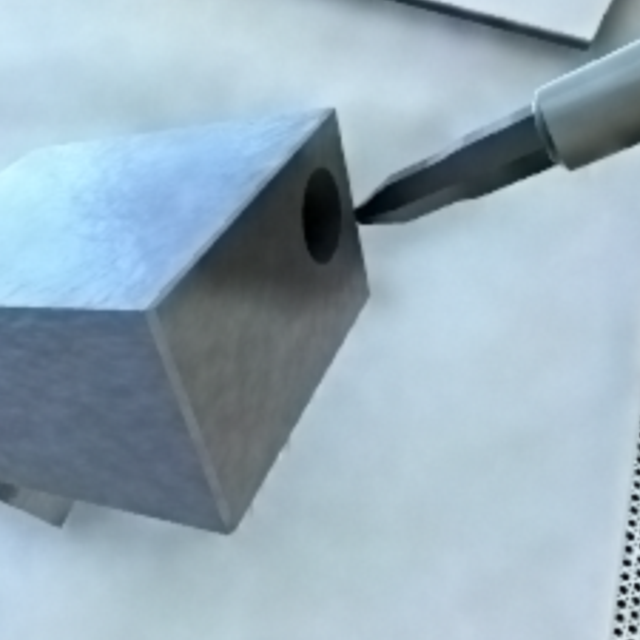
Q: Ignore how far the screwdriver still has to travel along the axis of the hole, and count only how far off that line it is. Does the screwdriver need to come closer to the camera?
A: Yes.
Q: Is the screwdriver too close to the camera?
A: No.
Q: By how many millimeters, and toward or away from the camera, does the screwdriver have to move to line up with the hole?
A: 9.4 mm toward the camera.
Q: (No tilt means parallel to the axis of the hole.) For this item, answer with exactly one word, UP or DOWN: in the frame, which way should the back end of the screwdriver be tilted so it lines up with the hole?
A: DOWN
